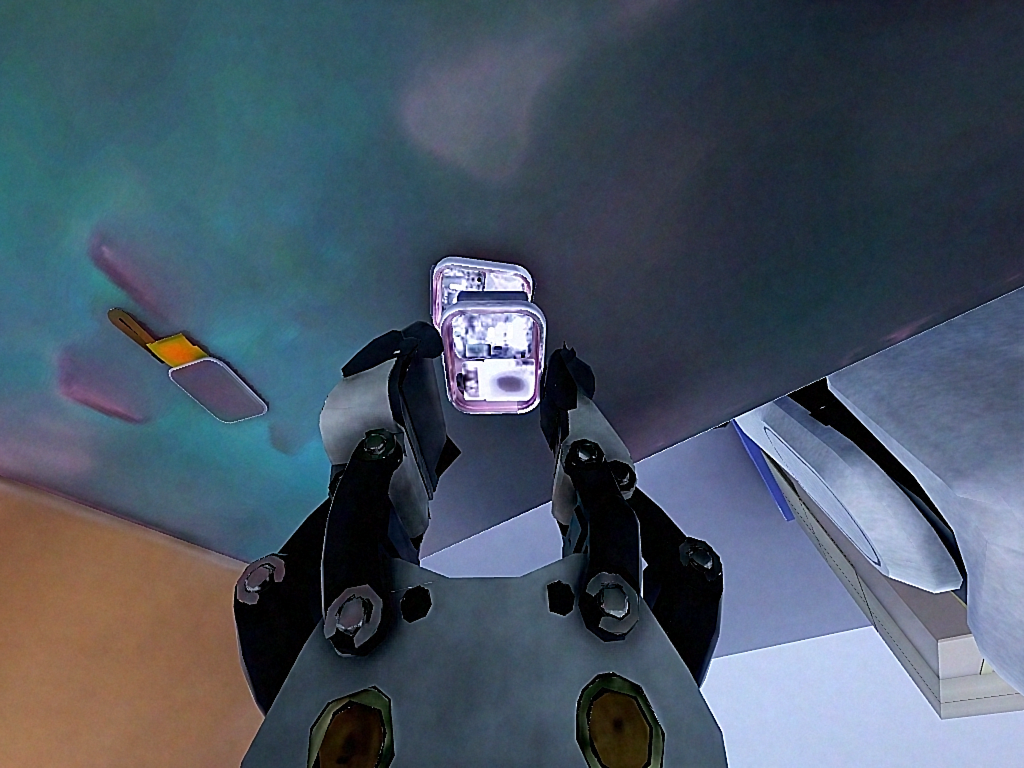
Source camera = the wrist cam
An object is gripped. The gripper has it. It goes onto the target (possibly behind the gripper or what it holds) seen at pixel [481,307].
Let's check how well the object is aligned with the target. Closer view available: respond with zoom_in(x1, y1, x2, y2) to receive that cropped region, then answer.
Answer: zoom_in(370, 180, 610, 420)
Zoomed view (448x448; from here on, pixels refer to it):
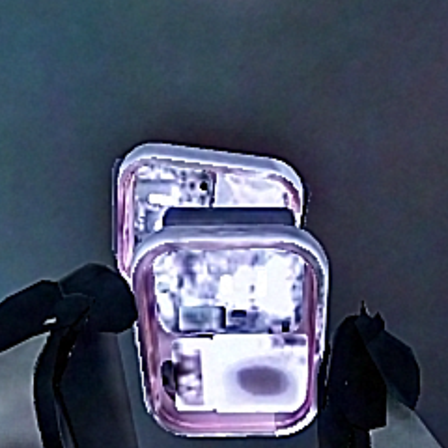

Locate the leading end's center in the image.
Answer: (232, 319)

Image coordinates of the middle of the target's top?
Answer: (207, 237)

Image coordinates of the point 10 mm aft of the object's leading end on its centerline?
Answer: (231, 342)

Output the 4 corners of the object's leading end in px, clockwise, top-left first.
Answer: (142, 205), (314, 204), (306, 412), (165, 413)

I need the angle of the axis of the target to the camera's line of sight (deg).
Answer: 25.3

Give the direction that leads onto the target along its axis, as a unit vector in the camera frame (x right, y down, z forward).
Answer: [-0.02, -0.61, 0.79]

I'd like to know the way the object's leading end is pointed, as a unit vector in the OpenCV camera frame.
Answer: [-0.02, -0.54, 0.84]

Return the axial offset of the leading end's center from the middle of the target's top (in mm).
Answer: 30.9

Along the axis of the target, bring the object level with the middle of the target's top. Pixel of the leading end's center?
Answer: (235, 254)

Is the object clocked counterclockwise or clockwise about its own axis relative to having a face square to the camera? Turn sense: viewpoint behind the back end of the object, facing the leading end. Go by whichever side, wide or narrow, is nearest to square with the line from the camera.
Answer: counterclockwise

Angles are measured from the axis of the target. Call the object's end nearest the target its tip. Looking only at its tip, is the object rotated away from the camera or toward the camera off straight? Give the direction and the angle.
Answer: Away from the camera, 4.7°

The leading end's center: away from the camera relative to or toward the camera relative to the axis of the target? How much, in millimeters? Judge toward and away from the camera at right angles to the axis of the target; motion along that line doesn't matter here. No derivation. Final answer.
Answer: 3.8 mm away

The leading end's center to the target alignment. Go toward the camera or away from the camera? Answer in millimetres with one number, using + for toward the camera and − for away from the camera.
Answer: 3.8
